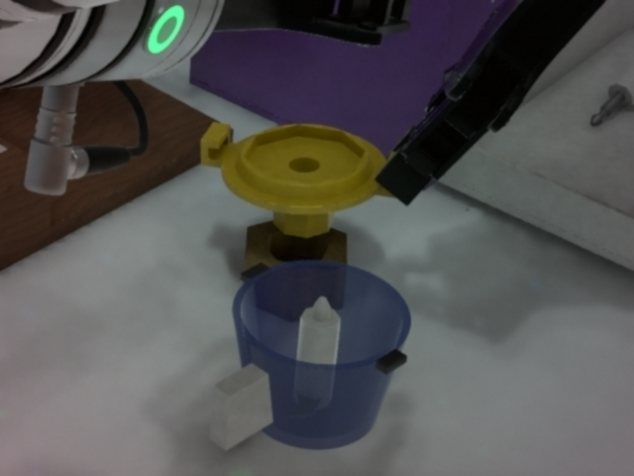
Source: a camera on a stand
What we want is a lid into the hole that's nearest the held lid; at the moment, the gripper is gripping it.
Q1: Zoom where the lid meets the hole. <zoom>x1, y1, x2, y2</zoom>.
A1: <zoom>230, 130, 400, 300</zoom>
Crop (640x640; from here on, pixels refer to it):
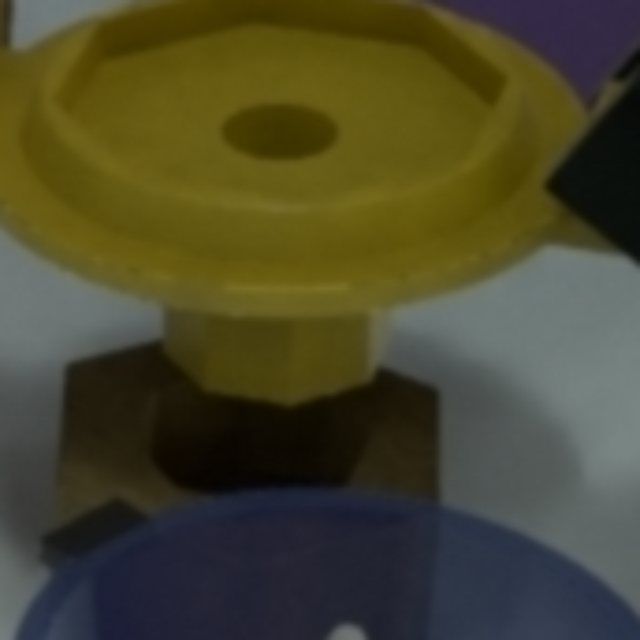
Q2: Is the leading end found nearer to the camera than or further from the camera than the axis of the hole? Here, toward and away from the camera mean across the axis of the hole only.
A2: further
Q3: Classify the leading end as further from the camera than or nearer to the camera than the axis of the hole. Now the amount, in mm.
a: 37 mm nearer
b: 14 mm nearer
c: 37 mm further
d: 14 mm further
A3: d
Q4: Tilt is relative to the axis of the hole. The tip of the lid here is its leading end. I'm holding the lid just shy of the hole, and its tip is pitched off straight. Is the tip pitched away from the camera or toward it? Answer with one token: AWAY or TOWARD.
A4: TOWARD
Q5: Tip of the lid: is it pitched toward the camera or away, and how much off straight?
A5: Toward, 4°
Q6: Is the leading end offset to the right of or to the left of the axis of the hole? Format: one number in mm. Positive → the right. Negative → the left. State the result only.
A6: 2
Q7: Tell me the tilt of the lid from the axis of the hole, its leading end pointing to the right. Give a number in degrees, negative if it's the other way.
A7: 4
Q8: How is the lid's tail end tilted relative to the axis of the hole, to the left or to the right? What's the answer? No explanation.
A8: left
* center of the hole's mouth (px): (251, 436)
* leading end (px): (277, 346)
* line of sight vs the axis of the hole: 55°
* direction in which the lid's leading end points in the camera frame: [-0.02, 0.85, 0.52]
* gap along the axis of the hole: 3 mm
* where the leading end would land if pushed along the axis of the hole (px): (275, 367)
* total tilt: 5°
